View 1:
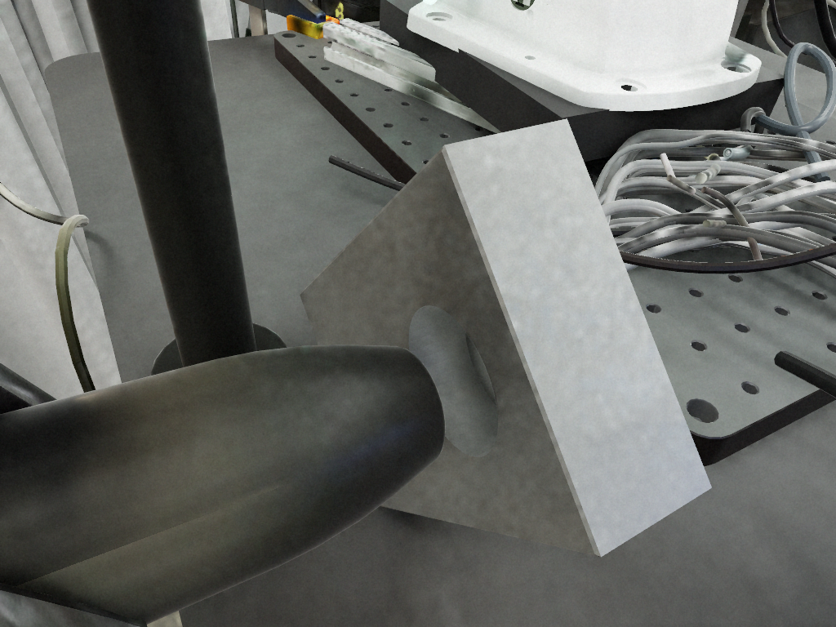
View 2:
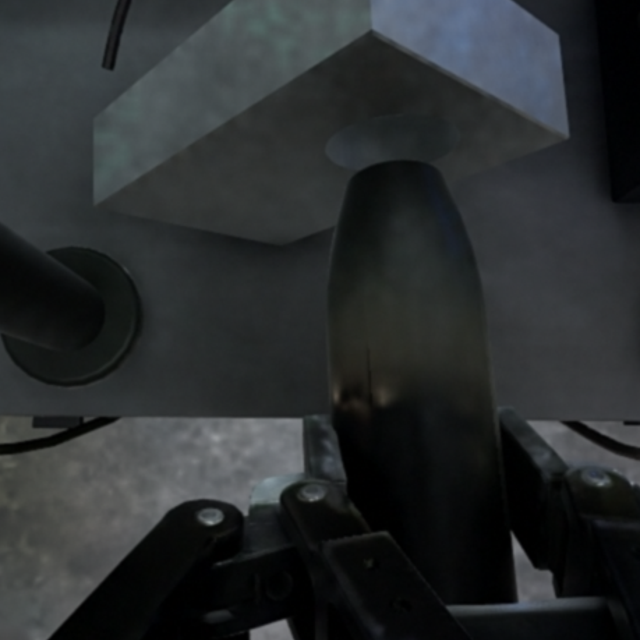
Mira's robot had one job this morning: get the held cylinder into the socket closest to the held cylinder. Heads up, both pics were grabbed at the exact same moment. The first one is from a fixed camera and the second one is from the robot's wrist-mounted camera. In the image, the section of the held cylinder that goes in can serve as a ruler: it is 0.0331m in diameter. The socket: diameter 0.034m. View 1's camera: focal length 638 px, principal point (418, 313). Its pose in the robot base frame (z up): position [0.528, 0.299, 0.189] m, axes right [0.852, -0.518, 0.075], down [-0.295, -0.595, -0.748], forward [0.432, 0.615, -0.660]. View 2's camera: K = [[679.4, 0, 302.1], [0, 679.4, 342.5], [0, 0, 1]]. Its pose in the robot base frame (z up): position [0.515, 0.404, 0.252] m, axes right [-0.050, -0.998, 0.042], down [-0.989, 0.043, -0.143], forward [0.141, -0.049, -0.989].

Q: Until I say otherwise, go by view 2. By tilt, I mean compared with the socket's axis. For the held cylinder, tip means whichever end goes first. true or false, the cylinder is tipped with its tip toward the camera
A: false
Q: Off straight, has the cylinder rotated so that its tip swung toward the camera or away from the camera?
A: Away from the camera
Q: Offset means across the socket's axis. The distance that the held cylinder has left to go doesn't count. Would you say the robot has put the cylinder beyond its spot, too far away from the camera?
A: Yes
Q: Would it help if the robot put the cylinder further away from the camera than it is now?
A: No
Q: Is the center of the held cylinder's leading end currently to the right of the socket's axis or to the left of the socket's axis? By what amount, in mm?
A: 0 mm
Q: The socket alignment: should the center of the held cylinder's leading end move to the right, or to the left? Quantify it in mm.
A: 0 mm
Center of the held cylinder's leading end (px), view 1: (416, 402)
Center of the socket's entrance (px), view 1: (449, 381)
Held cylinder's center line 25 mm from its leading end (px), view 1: (305, 440)
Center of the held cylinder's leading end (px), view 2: (393, 179)
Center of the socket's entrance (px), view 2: (392, 145)
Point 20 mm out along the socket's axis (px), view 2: (397, 221)
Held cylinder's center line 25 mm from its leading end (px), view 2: (401, 271)
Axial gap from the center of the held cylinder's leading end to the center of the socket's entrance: 8 mm
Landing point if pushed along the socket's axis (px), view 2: (391, 148)
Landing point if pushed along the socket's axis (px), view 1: (449, 388)
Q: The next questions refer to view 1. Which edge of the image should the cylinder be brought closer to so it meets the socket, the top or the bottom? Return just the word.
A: top
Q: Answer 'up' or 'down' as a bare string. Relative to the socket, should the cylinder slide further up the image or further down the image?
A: up
